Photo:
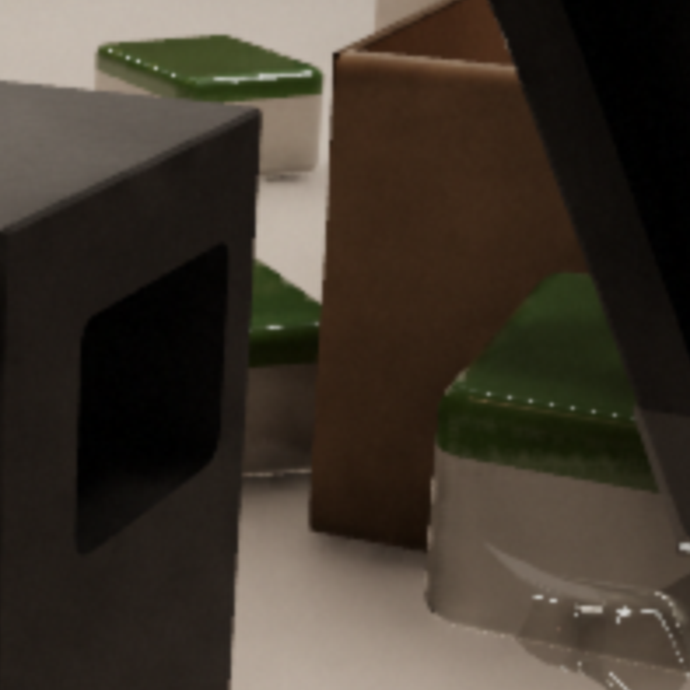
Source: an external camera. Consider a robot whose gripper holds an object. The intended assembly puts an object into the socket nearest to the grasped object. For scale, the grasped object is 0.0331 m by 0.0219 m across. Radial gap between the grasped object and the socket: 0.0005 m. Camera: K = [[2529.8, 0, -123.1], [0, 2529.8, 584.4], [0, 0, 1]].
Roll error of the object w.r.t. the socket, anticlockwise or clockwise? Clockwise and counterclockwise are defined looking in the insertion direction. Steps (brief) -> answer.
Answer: Across its leading end, its midline runs from (471, 545) to (489, 324)
Matched to the socket, that would run from (467, 550) to (493, 321)
So it's rolled about 6° anticlockwise
So: Anticlockwise

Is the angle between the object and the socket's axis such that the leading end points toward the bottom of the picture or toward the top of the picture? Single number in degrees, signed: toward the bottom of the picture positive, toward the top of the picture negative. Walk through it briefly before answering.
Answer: Leading end at (480, 437)
10 mm back along its center line: (593, 457)
If it were straight, that would be at (593, 455)
The difference has a component of 1.7 px toward the bottom of the picture
At about 11.66 px/mm, that's 1.7 / 11.66 = 0.1 mm
Its back end leans asin(0.1 / 10) = 1° that way, so its leading end points toward the top of the picture
So: -1

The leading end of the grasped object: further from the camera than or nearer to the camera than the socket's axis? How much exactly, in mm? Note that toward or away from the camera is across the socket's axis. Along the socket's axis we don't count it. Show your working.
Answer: Leading end at (480, 437), socket at (155, 395)
Gap along the axis ≈ 31.6 mm
Pushed straight in, it lands at (149, 384)
Its miss has a component of 7.3 px nearer to the camera
Scale that way ≈ 4.0 px/mm
Offset = 7.3 / 4.0 = 1.8 mm
So: Nearer, 1.8 mm

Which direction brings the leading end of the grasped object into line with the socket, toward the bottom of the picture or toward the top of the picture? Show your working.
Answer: Leading end at (480, 437), socket at (155, 395)
Gap along the axis ≈ 31.6 mm
Pushed straight in, it lands at (149, 384)
Its miss has a component of 9.6 px toward the top of the picture
Scale that way ≈ 10.68 px/mm
Offset = 9.6 / 10.68 = 0.9 mm
So: Down

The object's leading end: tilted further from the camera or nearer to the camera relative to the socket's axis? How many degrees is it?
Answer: Nearer, 1 deg

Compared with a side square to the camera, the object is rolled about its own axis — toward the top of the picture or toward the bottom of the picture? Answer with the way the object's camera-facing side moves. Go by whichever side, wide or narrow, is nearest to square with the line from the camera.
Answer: Down

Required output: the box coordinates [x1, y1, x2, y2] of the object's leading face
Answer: [414, 264, 541, 622]

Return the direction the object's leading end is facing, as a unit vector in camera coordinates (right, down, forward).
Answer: [-0.88, -0.20, 0.44]
